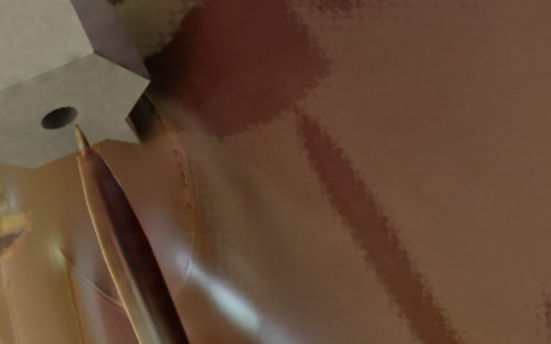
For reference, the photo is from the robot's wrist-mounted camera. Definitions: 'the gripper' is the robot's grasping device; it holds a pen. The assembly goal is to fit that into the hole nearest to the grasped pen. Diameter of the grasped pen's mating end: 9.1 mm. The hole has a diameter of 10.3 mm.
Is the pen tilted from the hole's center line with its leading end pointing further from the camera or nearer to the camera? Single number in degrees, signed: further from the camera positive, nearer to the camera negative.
0

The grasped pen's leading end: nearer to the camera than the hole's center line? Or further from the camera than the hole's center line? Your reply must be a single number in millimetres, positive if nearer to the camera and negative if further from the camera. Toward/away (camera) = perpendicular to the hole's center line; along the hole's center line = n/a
8

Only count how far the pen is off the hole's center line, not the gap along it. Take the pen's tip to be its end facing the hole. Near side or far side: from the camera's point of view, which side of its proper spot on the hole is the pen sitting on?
Near side

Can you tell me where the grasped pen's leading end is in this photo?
[76, 125]

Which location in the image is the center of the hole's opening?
[59, 118]

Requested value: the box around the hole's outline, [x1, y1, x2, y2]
[40, 106, 77, 129]

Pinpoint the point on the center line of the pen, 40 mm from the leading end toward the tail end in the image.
[137, 276]

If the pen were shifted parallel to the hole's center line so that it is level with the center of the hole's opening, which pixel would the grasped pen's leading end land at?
[65, 99]

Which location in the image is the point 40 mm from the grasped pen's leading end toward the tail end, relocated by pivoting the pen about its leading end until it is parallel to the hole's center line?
[139, 275]
